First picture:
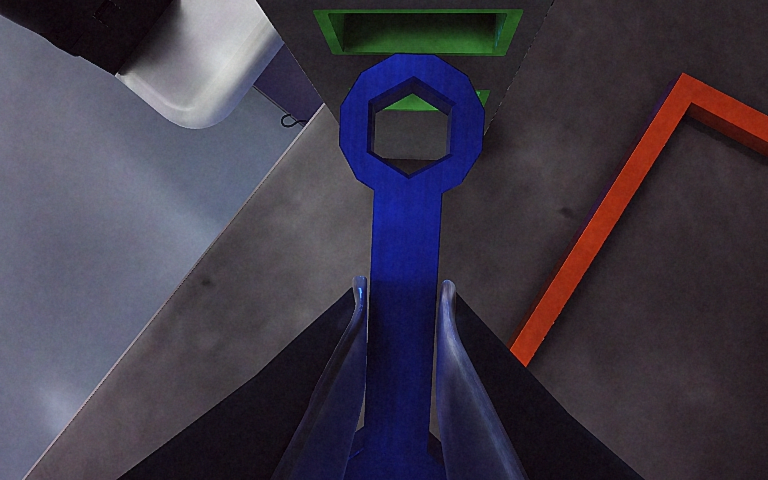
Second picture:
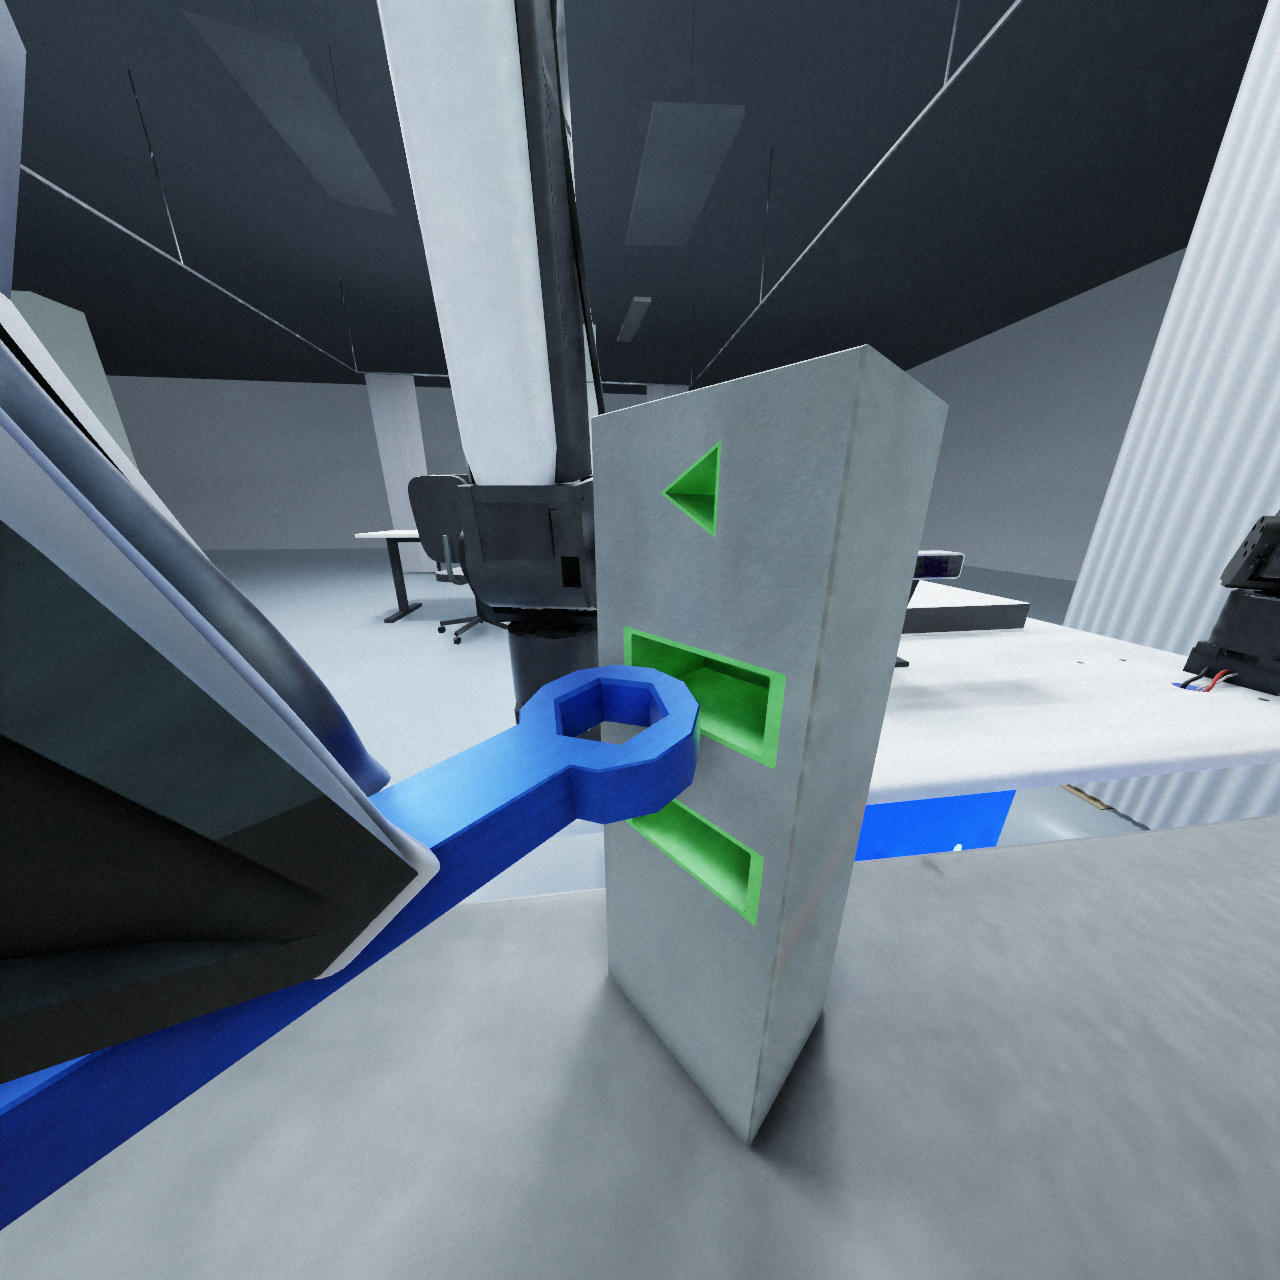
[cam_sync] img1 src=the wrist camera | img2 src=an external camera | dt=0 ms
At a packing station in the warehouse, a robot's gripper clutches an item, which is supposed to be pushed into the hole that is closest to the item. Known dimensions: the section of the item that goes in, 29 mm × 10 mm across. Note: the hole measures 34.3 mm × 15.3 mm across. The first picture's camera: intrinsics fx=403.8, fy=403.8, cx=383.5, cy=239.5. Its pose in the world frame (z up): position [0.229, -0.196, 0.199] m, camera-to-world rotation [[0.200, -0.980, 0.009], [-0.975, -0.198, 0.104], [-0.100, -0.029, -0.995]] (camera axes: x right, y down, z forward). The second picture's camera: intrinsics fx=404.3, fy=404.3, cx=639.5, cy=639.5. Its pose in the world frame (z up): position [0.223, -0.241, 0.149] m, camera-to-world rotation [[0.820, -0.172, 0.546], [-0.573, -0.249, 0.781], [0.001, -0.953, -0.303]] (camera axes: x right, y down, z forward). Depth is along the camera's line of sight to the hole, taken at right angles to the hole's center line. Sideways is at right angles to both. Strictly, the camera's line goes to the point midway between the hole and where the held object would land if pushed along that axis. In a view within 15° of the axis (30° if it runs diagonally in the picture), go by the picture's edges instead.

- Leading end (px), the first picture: (414, 61)
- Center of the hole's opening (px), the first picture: (416, 34)
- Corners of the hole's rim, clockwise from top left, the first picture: (327, 13), (508, 13), (493, 53), (342, 52)
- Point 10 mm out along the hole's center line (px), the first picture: (413, 82)
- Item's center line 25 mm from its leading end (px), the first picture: (408, 182)
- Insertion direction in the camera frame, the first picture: [0.06, -1.00, 0.02]
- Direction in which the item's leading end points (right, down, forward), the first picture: [0.04, -1.00, -0.09]
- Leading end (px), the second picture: (669, 697)
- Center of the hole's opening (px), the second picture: (688, 687)
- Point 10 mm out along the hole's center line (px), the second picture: (653, 703)
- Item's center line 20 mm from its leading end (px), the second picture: (585, 746)
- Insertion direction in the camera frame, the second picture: [0.73, -0.21, 0.65]
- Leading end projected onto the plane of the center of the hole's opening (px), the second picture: (688, 688)
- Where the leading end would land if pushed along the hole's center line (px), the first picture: (415, 35)
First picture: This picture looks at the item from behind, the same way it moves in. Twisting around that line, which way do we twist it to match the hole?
Counterclockwise.
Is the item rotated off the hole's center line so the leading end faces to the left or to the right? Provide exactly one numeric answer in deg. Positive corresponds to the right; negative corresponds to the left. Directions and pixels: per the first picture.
-0.4
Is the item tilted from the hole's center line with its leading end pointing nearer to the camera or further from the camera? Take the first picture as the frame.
Nearer
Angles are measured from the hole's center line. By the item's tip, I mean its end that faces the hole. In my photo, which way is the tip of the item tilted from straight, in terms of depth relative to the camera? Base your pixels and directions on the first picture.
Toward the camera
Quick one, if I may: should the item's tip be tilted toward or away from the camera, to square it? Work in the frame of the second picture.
Away
